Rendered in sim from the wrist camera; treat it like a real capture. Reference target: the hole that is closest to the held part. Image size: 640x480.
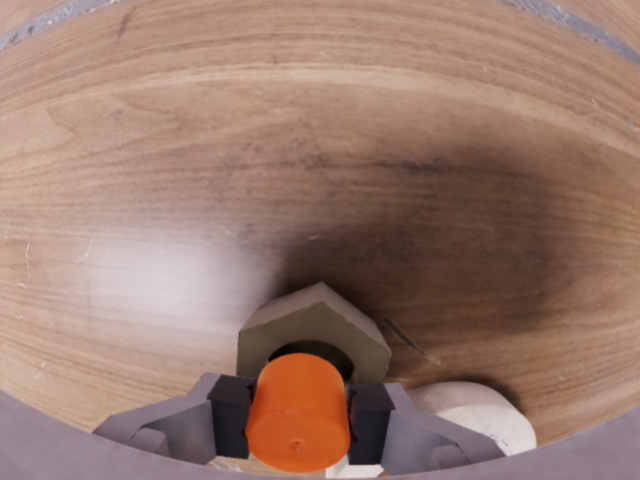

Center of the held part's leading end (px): [300, 388]
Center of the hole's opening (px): [309, 383]
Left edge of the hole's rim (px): [261, 377]
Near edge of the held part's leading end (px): [304, 353]
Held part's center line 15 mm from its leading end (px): [298, 421]
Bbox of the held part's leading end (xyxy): [258, 353, 343, 418]
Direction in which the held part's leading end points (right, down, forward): [-0.01, -0.19, 0.98]
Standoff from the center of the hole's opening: 7.7 mm
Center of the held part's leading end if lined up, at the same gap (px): [308, 395]
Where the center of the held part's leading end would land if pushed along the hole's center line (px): [302, 377]

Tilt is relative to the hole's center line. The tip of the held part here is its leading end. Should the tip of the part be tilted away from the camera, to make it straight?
Yes

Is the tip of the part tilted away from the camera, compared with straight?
No

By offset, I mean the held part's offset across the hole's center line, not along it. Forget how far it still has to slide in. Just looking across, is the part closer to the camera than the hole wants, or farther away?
closer

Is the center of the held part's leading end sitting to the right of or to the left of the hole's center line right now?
Left

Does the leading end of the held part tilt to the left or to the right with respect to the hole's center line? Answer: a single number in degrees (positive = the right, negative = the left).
-2

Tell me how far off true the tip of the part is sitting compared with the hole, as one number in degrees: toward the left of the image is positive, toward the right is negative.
2°
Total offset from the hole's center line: 3.4 mm
